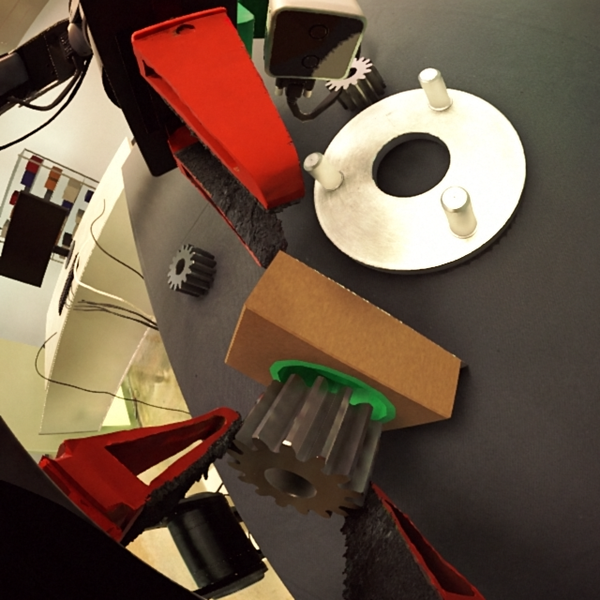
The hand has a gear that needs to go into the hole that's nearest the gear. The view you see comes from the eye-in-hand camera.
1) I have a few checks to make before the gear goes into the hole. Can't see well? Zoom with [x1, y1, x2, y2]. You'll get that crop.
[210, 230, 480, 500]
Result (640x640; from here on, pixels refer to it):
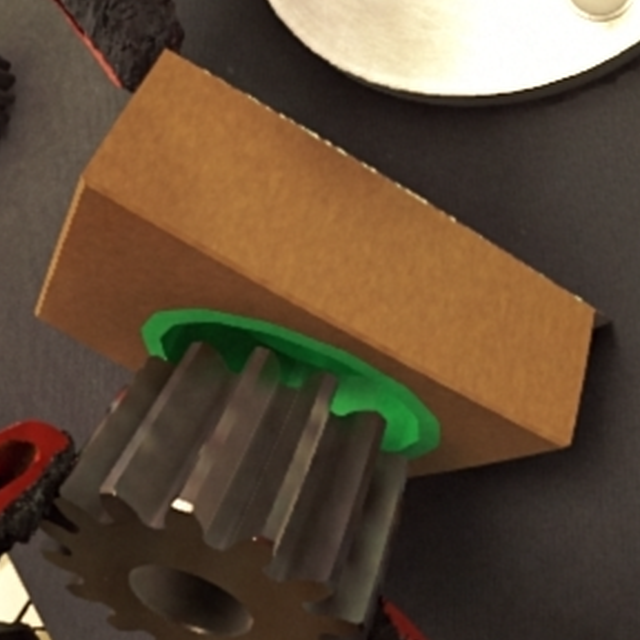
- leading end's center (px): (259, 455)
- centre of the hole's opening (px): (286, 395)
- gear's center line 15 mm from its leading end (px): (220, 538)
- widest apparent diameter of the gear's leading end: 301 px
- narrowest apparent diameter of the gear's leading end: 182 px
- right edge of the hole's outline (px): (414, 443)
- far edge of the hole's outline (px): (271, 429)
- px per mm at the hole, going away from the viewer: 2.0
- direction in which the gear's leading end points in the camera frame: [0.37, -0.45, 0.82]
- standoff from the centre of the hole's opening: 13.3 mm
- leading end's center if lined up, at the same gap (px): (254, 470)

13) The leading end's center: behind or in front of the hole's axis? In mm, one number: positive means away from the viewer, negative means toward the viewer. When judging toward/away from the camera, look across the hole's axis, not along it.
-10.1

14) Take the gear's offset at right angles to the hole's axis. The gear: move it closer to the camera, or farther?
Farther

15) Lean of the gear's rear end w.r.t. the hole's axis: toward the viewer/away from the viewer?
toward

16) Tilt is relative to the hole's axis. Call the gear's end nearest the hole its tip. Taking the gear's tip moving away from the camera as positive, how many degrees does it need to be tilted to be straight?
-24°
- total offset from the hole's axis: 10.1 mm
